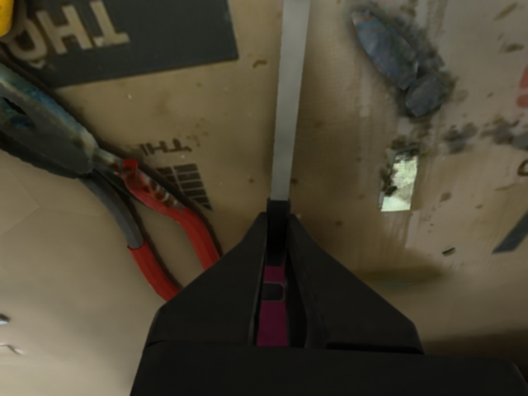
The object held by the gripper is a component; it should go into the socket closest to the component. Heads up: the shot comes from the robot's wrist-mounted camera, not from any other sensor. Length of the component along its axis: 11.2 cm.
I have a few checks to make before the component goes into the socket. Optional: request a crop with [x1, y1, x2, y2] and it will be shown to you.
[210, 190, 350, 330]
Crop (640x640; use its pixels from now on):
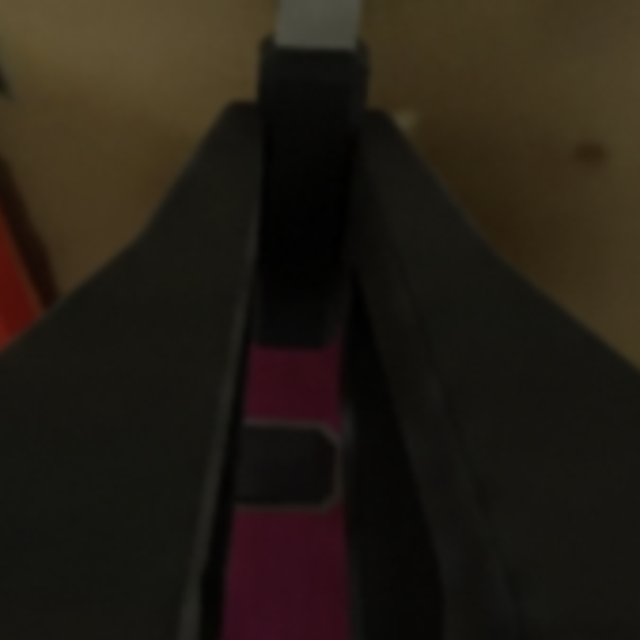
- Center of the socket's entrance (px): (277, 464)
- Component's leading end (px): (289, 333)
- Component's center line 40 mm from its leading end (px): (317, 23)
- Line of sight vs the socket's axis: 34 deg
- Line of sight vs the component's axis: 39 deg
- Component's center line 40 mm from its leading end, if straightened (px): (310, 23)
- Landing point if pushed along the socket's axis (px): (281, 447)
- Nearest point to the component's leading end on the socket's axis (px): (285, 350)

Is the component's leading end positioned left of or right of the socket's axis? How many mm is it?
Right, 0.2 mm

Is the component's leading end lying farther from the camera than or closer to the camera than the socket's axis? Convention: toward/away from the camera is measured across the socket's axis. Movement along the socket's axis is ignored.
Farther

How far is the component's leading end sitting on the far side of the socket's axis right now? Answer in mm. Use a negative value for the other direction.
2.1

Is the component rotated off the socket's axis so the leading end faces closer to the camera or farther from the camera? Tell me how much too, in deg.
0 deg
